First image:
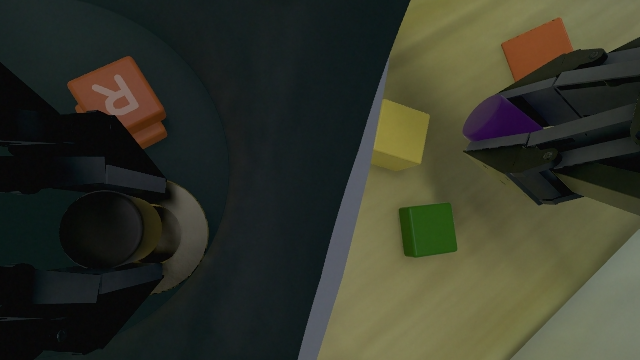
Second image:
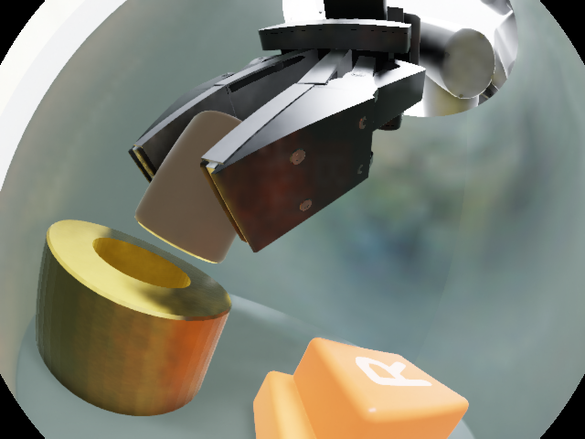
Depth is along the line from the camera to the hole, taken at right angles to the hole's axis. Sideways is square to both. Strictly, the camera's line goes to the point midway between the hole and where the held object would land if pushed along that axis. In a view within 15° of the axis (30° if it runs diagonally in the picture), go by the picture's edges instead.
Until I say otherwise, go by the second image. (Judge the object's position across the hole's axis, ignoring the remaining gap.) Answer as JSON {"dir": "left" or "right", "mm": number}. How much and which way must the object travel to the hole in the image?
{"dir": "left", "mm": 7.2}
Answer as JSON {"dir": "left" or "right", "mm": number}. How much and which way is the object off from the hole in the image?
{"dir": "right", "mm": 7.2}
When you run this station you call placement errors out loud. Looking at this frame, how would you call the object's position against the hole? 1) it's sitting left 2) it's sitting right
2
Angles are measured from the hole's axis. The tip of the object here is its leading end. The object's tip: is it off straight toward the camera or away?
Toward, by 3°.
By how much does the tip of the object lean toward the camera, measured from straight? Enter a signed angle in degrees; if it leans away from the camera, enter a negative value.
3°
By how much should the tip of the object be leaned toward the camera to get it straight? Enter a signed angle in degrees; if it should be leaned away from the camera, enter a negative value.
-3°
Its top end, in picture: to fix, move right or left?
left
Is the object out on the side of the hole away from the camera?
Yes
